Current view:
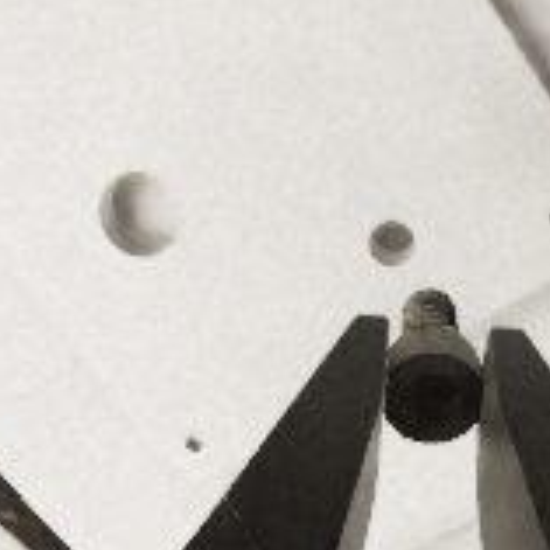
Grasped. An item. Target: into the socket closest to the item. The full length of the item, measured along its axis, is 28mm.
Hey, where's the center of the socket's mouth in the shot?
(392, 244)
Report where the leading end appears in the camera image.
(429, 312)
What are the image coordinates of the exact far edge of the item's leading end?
(427, 337)
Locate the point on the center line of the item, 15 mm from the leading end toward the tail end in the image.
(430, 353)
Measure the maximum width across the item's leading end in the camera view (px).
54
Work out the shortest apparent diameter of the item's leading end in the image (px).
50
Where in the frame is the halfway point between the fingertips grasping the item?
(424, 351)
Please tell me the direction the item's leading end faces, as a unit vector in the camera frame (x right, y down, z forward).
[-0.06, -0.30, 0.95]
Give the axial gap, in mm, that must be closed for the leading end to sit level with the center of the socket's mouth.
33.3 mm
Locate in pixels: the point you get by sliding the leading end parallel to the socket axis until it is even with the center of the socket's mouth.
(429, 244)
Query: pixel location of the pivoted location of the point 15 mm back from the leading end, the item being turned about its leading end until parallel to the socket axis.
(428, 355)
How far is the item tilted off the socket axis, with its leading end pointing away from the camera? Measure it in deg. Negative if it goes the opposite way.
+1
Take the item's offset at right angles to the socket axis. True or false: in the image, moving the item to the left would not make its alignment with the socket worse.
True
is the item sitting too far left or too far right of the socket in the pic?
too far right
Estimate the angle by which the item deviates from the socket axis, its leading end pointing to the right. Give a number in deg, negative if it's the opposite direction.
-1
